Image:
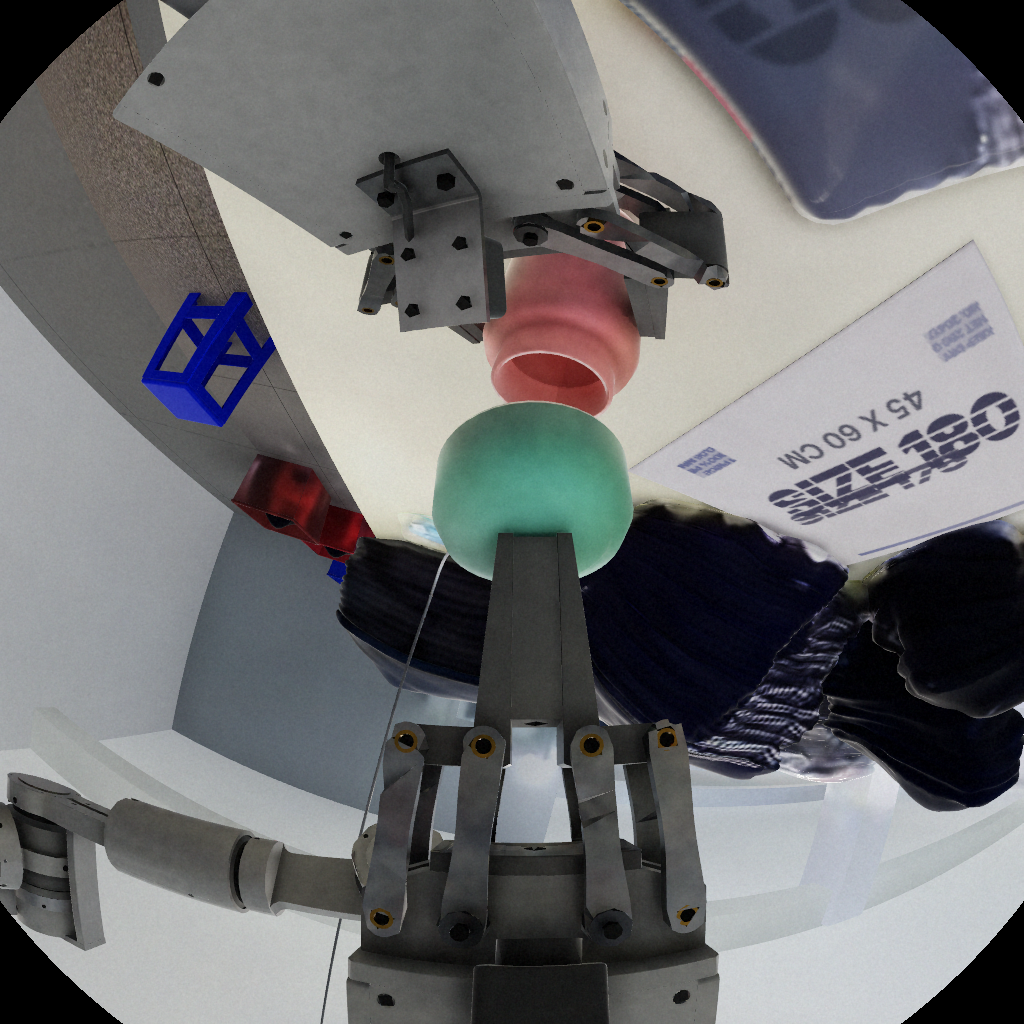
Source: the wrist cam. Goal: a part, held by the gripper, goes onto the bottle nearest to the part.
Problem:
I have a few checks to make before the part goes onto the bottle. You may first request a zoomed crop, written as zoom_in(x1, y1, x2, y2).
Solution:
zoom_in(340, 250, 690, 600)
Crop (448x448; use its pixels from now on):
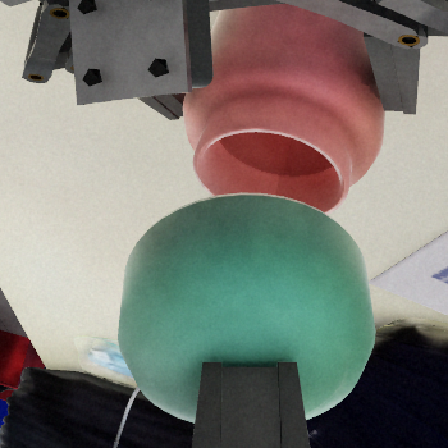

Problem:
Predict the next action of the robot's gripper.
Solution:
Swing the part's tail end 10° left and 19° farther from the camera, pivoting on its leading end. Shift the part 8.9 mm farther from the camera. Then guide it straight on.
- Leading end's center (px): [245, 282]
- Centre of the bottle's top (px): [269, 179]
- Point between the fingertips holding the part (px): [248, 394]
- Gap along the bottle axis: 47.1 mm
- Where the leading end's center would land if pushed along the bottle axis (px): [272, 164]
